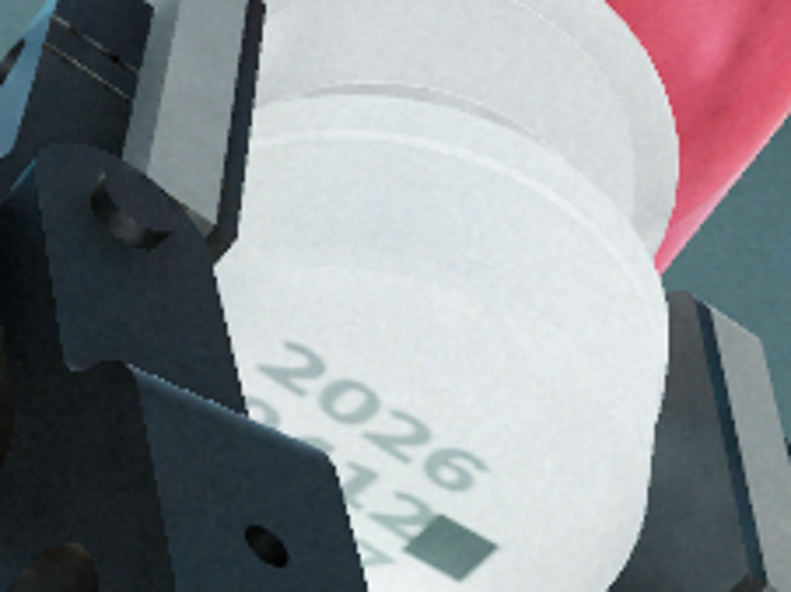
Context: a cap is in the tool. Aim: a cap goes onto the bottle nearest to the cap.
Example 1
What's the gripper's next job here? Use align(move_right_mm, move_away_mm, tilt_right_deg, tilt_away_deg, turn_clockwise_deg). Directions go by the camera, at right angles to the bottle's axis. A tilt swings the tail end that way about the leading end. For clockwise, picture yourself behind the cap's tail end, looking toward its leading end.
align(-0.3, -0.1, 0, -7, 0)
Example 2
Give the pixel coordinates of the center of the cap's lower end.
x=387, y=314
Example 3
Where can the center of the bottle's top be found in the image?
x=390, y=283
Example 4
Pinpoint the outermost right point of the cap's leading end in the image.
x=661, y=376
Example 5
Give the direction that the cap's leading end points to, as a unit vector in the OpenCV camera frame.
[0.18, -0.64, 0.75]
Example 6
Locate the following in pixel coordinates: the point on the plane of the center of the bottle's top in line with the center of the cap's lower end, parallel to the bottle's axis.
x=393, y=286
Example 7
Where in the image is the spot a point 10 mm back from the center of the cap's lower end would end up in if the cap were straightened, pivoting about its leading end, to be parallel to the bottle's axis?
x=368, y=398
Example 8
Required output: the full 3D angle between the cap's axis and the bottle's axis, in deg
7
